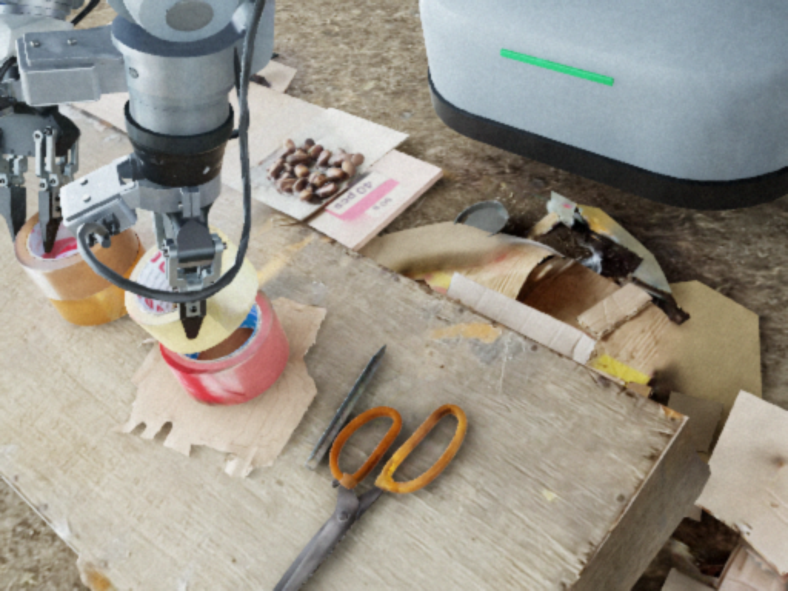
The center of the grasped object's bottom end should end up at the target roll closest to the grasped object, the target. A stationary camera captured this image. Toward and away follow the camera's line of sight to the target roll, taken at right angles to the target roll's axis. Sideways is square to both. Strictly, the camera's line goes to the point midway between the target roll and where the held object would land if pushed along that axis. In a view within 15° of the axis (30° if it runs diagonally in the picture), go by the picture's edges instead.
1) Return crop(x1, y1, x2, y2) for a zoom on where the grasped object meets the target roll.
crop(100, 230, 290, 420)
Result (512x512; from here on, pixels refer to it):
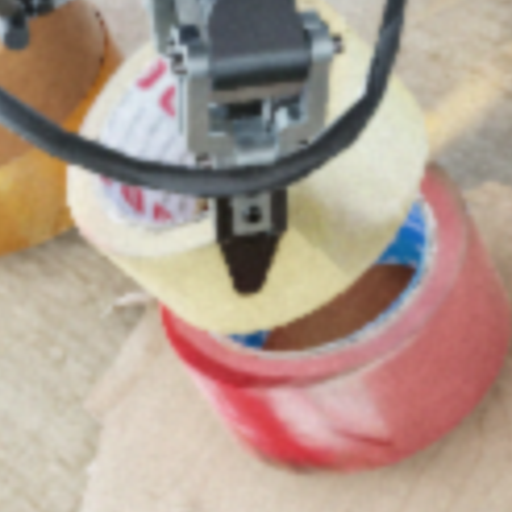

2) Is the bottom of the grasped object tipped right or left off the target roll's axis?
right

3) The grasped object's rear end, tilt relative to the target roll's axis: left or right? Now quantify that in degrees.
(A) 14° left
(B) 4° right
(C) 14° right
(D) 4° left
A

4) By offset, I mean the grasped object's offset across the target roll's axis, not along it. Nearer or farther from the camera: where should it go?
nearer

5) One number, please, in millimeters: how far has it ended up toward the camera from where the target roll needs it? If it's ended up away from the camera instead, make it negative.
-16.4 mm

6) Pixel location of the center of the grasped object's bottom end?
[290, 196]

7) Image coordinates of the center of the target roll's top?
[313, 258]

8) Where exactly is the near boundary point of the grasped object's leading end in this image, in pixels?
[341, 294]

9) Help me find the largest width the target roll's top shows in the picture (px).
329

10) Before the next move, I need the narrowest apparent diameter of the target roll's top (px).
227

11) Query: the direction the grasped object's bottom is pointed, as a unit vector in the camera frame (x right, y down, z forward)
[0.39, 0.54, 0.74]

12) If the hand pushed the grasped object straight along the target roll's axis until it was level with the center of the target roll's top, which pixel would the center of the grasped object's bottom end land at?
[304, 223]
